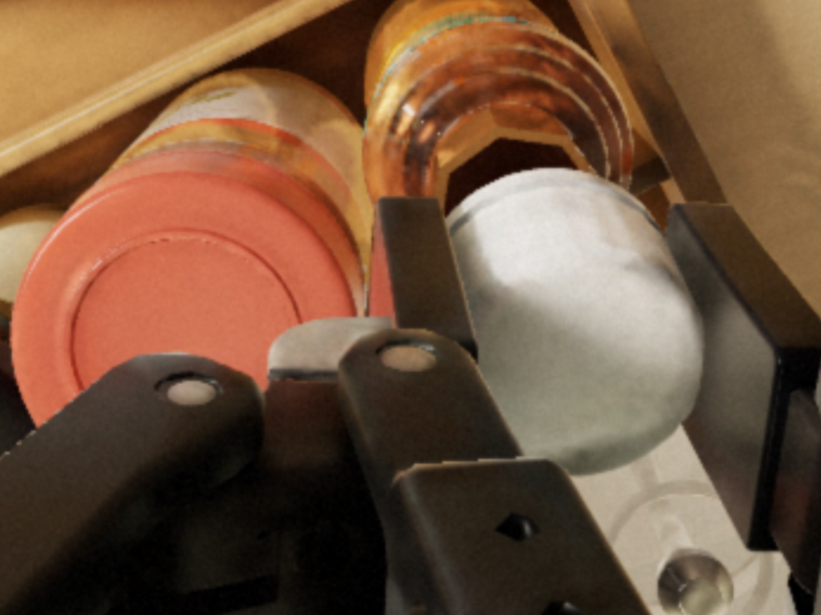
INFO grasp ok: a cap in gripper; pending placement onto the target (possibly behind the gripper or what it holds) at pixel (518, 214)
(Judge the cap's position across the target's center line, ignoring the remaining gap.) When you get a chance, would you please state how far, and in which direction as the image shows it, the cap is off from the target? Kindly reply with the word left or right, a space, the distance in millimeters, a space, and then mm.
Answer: right 1 mm

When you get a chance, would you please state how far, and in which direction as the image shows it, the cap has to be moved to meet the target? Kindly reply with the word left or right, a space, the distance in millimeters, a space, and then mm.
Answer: left 1 mm

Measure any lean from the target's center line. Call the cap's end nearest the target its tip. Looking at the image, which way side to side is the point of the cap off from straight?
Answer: Left

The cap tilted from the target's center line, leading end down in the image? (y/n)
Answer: No

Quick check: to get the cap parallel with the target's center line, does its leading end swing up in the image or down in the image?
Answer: Down

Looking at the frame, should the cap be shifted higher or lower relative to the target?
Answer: Higher

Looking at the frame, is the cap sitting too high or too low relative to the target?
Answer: Too low

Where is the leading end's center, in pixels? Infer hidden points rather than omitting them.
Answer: (545, 285)

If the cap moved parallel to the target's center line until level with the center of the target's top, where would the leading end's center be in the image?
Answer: (527, 238)
